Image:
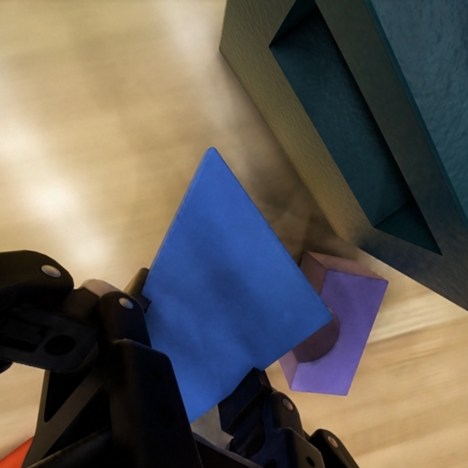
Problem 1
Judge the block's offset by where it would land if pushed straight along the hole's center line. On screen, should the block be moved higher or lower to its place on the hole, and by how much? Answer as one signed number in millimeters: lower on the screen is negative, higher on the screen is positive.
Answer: +6.6 mm
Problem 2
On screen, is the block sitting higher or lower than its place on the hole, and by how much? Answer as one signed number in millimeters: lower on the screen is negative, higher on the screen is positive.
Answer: -6.6 mm
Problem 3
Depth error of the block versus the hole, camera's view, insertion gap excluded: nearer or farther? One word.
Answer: farther
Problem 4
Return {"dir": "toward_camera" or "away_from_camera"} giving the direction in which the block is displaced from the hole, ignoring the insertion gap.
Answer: {"dir": "away_from_camera"}
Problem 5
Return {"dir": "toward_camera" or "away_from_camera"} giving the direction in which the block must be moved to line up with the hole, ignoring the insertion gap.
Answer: {"dir": "toward_camera"}
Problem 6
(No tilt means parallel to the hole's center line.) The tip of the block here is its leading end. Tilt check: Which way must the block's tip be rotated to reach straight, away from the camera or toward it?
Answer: The tip must be rotated 2° toward the camera.
